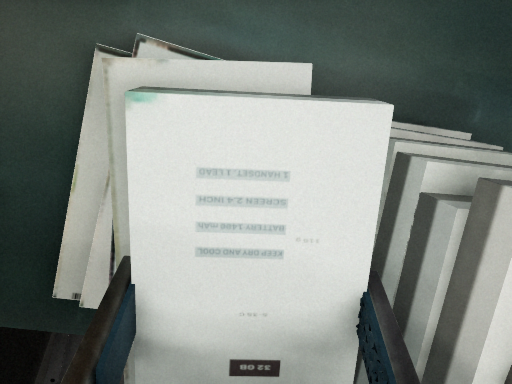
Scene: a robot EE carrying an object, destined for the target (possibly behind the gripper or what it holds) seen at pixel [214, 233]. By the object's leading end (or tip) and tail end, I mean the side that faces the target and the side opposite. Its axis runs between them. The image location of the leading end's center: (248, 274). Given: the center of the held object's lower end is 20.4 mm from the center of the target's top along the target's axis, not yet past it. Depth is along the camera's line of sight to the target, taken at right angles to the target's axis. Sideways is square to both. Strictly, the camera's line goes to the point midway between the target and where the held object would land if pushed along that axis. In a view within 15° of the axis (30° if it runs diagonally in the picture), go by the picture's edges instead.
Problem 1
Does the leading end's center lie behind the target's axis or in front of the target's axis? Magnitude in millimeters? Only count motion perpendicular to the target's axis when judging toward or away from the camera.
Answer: Behind, 15.3 mm
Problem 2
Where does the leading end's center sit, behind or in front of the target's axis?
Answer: Behind
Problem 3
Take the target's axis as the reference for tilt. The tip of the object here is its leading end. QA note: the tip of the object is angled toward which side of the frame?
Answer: Right
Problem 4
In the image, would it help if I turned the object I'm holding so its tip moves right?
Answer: No
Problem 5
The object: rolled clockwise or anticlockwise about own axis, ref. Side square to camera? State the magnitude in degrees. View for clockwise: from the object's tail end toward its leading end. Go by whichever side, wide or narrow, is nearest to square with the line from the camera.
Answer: Clockwise, 5°
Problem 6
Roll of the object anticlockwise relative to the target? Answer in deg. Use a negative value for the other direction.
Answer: -1
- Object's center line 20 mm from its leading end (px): (249, 299)
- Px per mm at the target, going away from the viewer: 2.0
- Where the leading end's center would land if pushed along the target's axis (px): (238, 254)
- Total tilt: 12°
